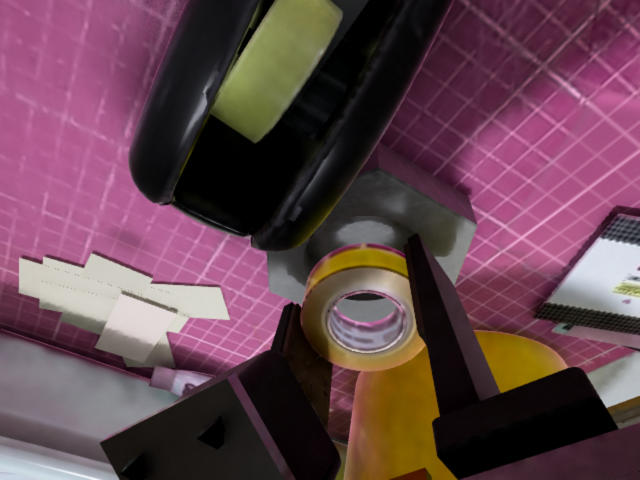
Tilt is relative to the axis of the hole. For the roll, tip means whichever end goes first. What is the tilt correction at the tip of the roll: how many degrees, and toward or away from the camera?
15° toward the camera

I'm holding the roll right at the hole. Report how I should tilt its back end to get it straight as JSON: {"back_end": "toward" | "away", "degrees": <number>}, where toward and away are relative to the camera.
{"back_end": "away", "degrees": 15}

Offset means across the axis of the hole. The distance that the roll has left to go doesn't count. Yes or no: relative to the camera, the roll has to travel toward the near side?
Yes
